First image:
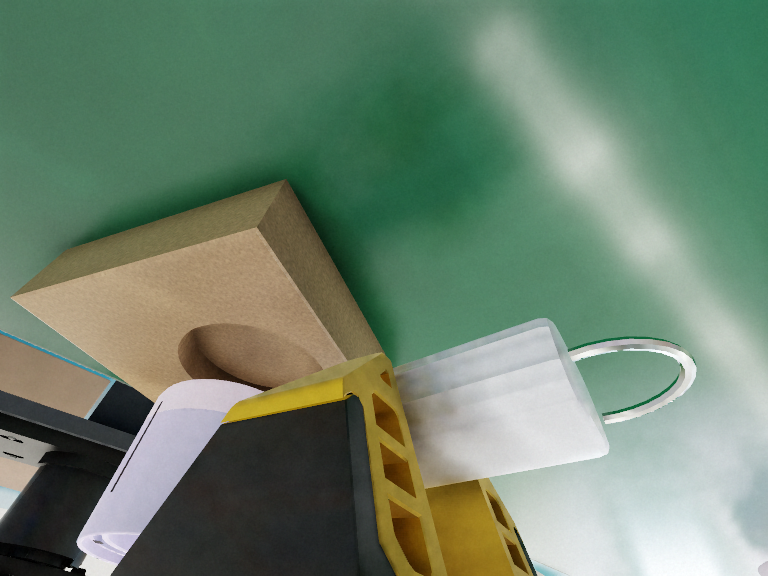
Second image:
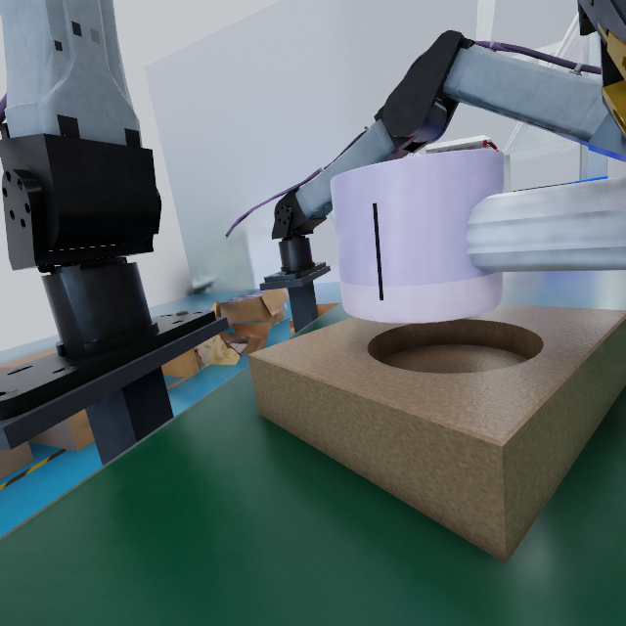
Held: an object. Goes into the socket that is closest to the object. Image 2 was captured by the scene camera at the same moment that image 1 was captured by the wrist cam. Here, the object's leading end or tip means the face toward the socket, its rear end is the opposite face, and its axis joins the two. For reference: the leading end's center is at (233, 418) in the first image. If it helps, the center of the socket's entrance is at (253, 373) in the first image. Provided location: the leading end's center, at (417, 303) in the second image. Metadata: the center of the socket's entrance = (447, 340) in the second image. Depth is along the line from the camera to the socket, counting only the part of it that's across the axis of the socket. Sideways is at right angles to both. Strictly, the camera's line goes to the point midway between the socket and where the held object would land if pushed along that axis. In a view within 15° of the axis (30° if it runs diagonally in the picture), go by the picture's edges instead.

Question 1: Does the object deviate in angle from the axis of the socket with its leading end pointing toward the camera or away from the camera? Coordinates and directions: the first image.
away

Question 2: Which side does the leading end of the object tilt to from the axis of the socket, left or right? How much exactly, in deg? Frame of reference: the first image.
1° left
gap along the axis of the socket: 18 mm
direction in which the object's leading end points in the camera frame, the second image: [0.12, 0.96, 0.24]
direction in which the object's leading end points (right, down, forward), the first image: [0.06, -0.67, 0.74]
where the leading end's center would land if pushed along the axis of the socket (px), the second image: (420, 343)
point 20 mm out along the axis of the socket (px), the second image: (444, 295)
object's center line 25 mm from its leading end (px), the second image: (414, 244)

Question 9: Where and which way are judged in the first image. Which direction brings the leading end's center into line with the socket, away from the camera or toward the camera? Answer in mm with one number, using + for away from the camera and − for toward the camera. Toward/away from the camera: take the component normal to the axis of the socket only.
-11

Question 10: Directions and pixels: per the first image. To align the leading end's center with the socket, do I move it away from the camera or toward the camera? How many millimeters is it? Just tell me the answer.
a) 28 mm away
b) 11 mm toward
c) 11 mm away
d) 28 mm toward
b
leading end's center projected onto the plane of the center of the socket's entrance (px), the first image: (247, 383)
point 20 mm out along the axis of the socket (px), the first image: (237, 412)

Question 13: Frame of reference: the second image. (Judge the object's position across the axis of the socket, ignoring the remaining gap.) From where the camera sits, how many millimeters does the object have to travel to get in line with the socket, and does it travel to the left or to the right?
11 mm, to the right

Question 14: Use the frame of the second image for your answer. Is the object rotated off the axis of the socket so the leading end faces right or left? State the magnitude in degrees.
2° left
